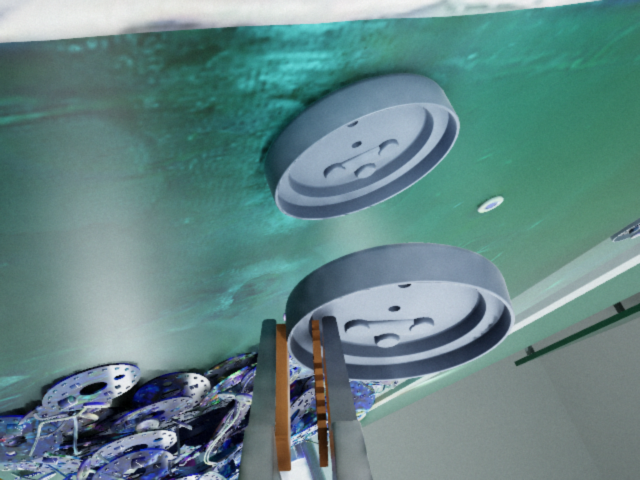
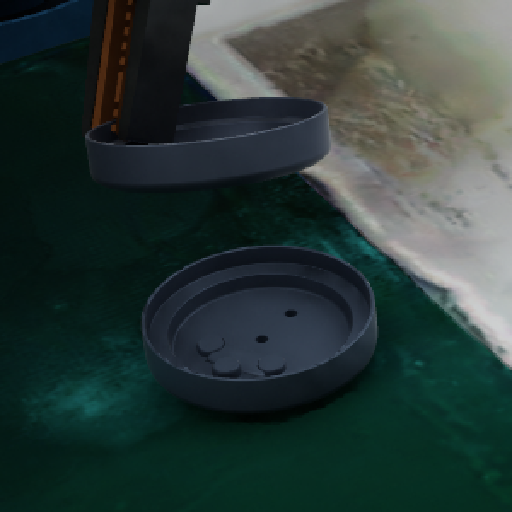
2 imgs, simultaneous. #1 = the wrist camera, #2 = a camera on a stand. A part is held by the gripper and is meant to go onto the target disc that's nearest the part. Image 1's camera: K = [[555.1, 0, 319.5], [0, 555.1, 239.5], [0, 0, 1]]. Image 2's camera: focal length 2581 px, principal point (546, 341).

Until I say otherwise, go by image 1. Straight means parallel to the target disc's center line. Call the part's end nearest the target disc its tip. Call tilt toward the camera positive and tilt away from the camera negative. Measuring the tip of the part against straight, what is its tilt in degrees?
-17°
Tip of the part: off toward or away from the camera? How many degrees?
Away, 17°
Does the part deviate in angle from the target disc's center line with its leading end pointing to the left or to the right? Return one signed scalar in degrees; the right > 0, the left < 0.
13
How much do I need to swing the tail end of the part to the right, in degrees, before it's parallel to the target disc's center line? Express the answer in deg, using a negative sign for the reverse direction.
13
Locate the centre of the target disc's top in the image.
(368, 169)
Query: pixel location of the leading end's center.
(392, 298)
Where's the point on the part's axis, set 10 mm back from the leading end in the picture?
(397, 329)
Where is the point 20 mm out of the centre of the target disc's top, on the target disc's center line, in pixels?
(393, 222)
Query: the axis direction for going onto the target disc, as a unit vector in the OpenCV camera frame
[-0.36, -0.87, 0.35]
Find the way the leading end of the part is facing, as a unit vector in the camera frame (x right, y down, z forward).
[-0.07, -0.82, 0.57]
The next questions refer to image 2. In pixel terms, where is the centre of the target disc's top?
(258, 310)
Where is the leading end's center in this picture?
(213, 169)
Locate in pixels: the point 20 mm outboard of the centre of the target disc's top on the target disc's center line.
(250, 249)
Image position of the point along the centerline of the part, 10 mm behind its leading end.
(208, 132)
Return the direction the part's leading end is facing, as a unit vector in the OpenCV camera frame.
[0.10, 0.96, 0.26]
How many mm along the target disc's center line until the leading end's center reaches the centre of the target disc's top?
42.3 mm
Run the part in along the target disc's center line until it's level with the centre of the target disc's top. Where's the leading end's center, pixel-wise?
(230, 299)
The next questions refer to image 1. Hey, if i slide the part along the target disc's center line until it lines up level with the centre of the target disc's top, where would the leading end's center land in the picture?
(340, 180)
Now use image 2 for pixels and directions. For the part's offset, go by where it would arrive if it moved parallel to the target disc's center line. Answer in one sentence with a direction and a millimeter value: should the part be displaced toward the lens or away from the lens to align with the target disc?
It should be displaced 6.8 mm toward the lens.
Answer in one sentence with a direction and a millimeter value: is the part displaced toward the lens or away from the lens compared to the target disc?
It is displaced 6.8 mm away from the lens.
